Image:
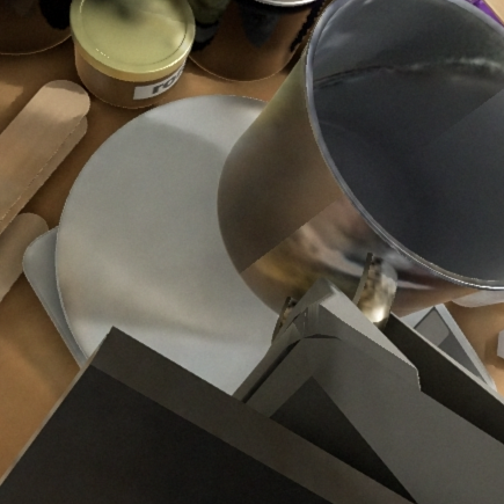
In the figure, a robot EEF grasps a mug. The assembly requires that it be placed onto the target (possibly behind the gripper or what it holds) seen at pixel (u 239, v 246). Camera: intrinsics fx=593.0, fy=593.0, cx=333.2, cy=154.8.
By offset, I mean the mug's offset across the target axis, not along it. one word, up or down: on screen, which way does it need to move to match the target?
down

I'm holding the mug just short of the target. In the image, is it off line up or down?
up

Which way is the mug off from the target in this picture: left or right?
right

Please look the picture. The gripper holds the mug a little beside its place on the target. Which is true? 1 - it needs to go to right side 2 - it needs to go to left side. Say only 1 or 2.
2

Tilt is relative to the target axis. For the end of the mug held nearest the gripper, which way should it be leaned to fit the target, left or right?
left

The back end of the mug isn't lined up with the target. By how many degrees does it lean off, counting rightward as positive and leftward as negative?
+7°

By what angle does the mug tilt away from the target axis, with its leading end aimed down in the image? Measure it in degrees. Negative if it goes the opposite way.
7
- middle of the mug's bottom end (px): [324, 218]
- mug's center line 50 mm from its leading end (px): [392, 169]
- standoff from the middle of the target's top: 54 mm
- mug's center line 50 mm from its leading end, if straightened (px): [376, 182]
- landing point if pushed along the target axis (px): [285, 245]
